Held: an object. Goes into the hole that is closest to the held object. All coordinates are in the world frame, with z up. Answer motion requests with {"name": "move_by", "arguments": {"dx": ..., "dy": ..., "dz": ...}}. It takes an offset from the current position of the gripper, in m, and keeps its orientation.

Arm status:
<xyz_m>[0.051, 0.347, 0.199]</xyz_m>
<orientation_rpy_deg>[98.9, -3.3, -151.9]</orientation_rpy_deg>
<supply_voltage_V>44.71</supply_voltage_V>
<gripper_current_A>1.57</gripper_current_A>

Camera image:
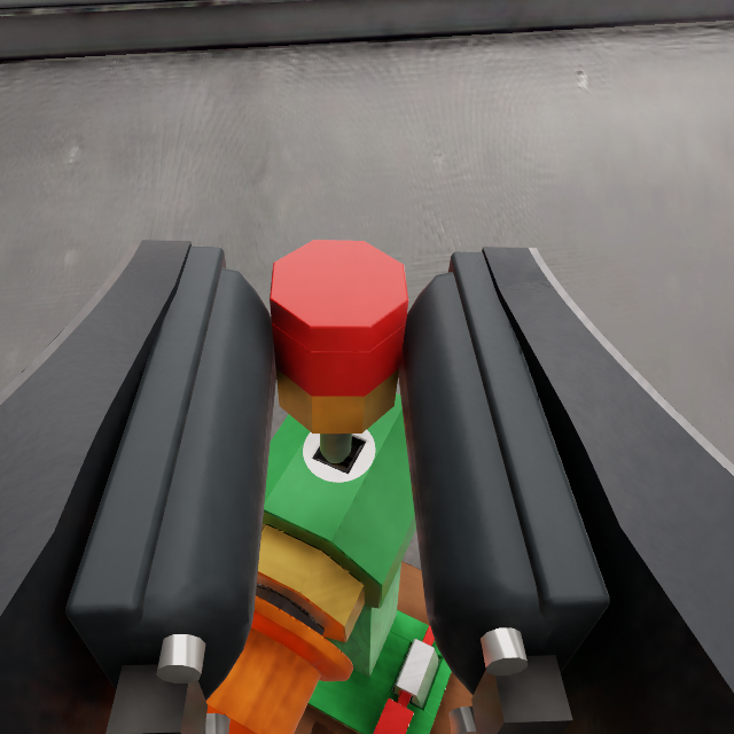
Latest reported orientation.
[98.9, -3.3, -151.9]
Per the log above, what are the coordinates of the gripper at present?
[0.051, 0.347, 0.199]
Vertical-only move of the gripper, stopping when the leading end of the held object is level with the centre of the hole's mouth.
{"name": "move_by", "arguments": {"dx": 0.000, "dy": 0.000, "dz": -0.008}}
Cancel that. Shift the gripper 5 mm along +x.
{"name": "move_by", "arguments": {"dx": 0.005, "dy": 0.000, "dz": 0.000}}
